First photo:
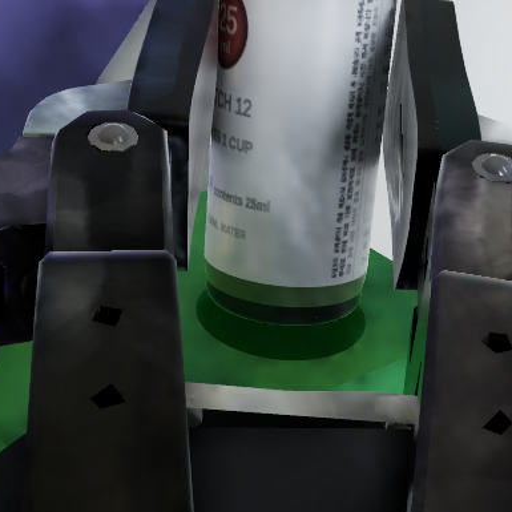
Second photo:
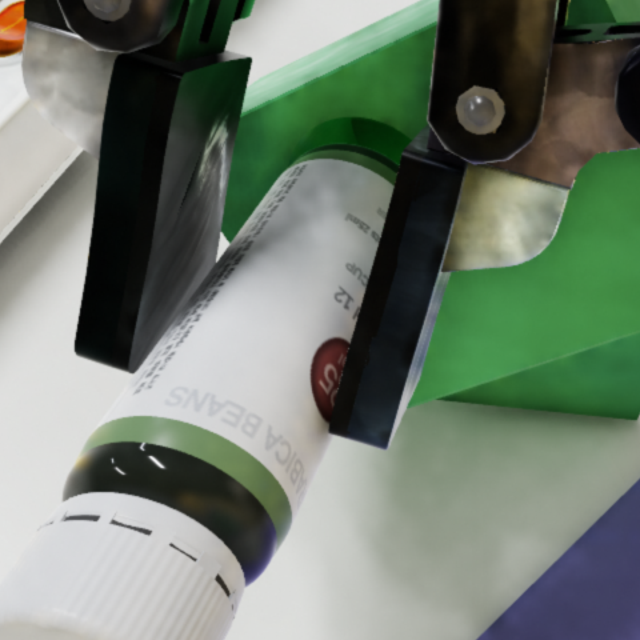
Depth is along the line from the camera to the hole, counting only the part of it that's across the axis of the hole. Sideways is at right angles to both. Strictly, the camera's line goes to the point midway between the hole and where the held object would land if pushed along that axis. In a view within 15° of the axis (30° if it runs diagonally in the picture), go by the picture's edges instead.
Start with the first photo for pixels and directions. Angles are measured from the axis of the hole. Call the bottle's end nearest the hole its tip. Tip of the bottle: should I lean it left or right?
Left.
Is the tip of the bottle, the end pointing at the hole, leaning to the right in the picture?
Yes
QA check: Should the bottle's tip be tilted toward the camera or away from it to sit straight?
The tip should be tilted 9° away from the camera.
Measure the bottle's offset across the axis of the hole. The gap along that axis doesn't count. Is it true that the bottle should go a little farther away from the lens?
No
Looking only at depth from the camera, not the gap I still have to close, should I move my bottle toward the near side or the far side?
Toward the near side.
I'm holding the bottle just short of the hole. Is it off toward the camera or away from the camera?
It's off away from the camera.
